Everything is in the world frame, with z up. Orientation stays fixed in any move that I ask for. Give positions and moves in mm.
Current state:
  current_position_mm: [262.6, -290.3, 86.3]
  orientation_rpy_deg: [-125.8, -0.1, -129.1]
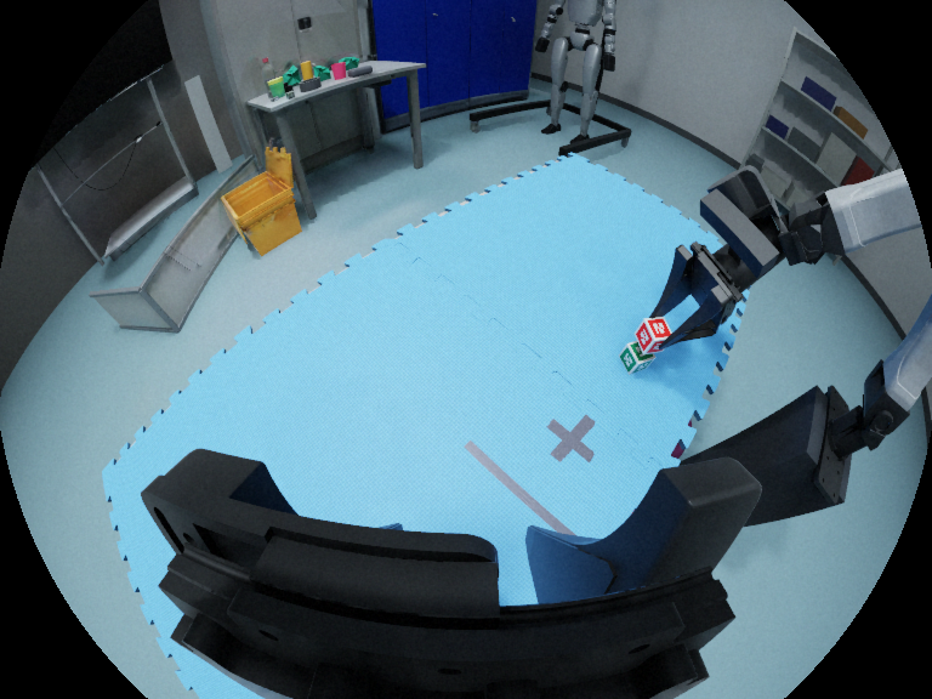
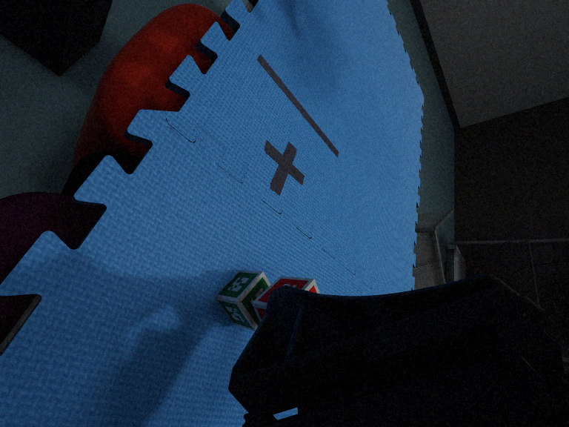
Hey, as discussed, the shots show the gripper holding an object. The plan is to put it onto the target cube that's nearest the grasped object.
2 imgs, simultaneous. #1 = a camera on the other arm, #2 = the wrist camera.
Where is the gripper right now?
[262.6, -290.3, 86.3]
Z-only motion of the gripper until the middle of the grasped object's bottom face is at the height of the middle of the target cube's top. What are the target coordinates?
[262.6, -290.3, 68.5]
